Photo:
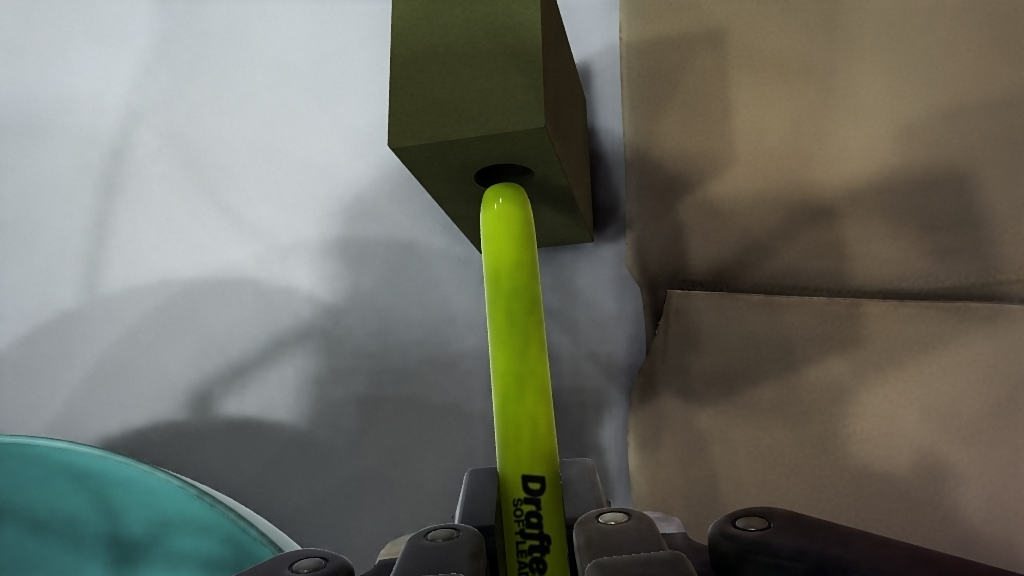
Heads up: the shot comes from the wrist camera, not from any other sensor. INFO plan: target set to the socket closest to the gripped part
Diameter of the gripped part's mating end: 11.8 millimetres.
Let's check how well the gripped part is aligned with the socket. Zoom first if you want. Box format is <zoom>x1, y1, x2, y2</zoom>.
<zoom>340, 110, 640, 410</zoom>
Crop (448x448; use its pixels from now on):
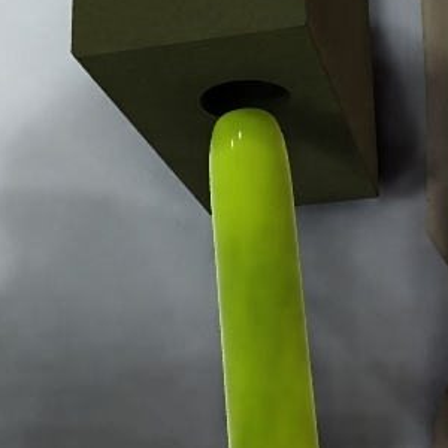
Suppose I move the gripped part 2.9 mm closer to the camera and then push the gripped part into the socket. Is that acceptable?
Not yet. That move goes the wrong way. Swing the gripped part's back end 4° left, pivoting on its leading end. Move the gripped part 2.9 mm farther from the camera. Then guide it straight in.
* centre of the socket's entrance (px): [246, 101]
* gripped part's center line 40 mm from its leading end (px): [269, 386]
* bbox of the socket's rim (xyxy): [199, 80, 292, 120]
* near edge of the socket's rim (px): [246, 80]
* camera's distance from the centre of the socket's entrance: 17.3 cm
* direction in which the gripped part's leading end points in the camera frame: [-0.09, -0.95, 0.31]
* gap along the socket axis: 4.1 mm
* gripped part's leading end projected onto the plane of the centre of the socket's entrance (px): [244, 92]
